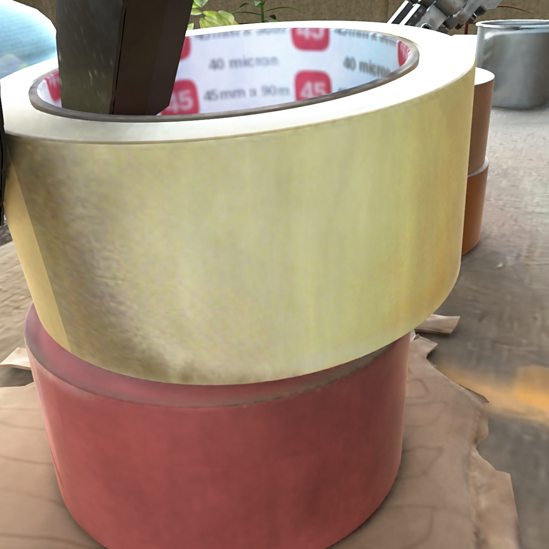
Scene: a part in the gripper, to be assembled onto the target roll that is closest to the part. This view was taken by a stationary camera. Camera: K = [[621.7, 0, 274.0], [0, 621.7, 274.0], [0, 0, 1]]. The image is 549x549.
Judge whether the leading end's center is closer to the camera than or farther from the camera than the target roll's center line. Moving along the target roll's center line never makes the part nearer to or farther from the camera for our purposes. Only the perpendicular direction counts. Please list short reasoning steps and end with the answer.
Leading end at (247, 252), target roll at (221, 289)
Gap along the axis ≈ 15.2 mm
Pushed straight on, it lands at (250, 306)
Its miss has a component of 18.8 px closer to the camera
Scale that way ≈ 1.75 px/mm
Offset = 18.8 / 1.75 = 10.7 mm
Answer: closer
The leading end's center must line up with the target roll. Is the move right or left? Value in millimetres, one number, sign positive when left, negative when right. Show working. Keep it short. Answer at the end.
Leading end at (247, 252), target roll at (221, 289)
Gap along the axis ≈ 15.2 mm
Pushed straight on, it lands at (250, 306)
Its miss has a component of 28.0 px right
Scale that way ≈ 3.79 px/mm
Offset = 28.0 / 3.79 = 7.4 mm
Answer: +7.4
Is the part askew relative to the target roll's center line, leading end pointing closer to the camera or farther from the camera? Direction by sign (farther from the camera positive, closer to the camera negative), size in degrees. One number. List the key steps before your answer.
Leading end at (247, 252)
30 mm back along its center line: (233, 133)
If it were straight, that would be at (241, 130)
The difference has a component of 2.4 px closer to the camera
At about 1.0 px/mm, that's 2.4 / 1.0 = 2.4 mm
Its rear end leans asin(2.4 / 30) = 5° that way, so its leading end points farther from the camera
Answer: +5
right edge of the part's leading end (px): (448, 229)
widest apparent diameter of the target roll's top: 390 px
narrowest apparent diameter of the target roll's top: 180 px
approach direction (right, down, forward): [0.03, 0.90, 0.43]
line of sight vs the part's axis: 62 deg
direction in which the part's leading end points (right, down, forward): [0.08, 0.86, 0.50]
